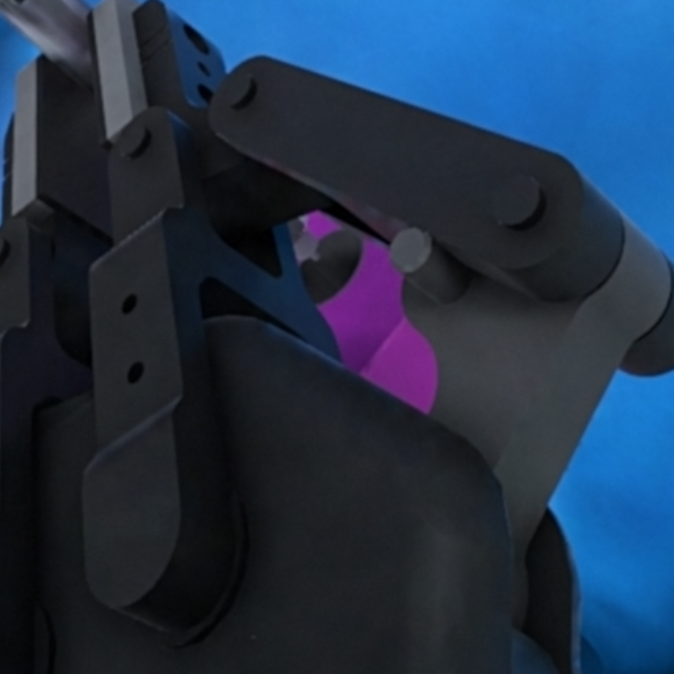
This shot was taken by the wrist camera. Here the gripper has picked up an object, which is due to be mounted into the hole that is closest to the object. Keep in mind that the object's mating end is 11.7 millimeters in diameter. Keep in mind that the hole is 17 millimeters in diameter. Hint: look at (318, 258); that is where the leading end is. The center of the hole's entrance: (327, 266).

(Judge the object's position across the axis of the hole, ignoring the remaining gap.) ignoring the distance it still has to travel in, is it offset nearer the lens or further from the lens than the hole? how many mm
nearer the lens, 2.0 mm
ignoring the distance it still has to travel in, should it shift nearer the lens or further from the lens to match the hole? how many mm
further from the lens, 2.0 mm
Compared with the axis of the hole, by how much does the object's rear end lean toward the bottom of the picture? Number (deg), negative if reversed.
+1
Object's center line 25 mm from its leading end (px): (231, 179)
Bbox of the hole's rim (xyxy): [294, 230, 361, 304]
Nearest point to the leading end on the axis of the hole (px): (314, 254)
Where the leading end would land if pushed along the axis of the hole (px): (331, 270)
